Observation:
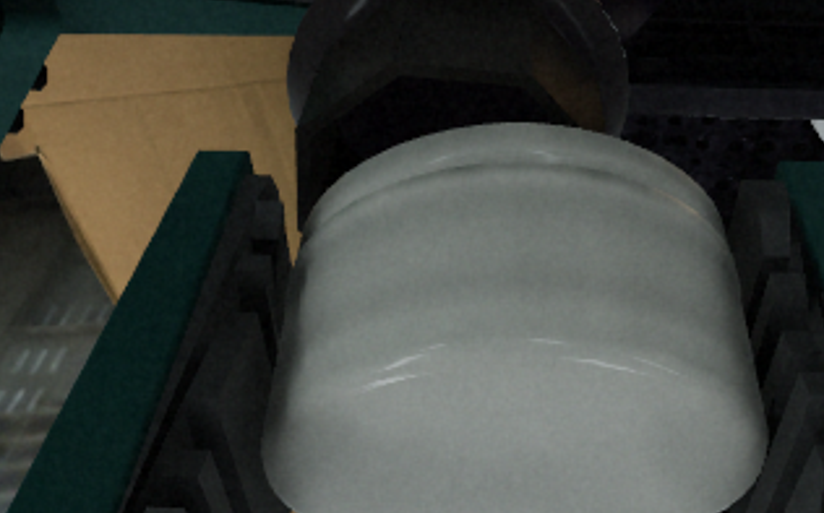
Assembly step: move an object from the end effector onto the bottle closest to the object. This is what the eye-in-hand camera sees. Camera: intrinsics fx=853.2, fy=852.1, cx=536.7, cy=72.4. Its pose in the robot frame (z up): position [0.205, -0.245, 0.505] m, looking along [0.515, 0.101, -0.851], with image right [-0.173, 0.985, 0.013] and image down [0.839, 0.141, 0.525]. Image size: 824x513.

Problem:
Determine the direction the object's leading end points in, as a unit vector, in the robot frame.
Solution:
[-0.19, -0.05, -0.98]
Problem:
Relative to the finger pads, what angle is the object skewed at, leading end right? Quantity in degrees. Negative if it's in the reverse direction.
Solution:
-0.7
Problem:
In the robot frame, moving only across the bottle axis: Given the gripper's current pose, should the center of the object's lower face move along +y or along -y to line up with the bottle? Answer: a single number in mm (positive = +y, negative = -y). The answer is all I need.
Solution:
-6
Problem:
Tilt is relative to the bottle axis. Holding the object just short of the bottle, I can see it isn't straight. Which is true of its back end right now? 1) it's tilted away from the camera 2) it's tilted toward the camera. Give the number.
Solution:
1
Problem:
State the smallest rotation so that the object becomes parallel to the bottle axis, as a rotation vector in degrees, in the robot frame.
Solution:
[3, -11, 0]
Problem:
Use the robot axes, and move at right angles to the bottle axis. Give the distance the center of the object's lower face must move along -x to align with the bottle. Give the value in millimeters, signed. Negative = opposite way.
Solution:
-1
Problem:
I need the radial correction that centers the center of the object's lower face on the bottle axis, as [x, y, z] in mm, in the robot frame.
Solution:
[0.8, -6.2, 0.0]
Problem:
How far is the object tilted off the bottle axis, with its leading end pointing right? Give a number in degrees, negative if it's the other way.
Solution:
-1.8
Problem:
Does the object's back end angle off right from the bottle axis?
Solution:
yes
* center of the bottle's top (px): (451, 196)
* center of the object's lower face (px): (514, 264)
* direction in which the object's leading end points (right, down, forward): [-0.03, -0.68, 0.73]
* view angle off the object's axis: 55.3°
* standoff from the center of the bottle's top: 9 mm
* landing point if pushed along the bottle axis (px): (515, 198)
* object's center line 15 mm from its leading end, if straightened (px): (512, 410)
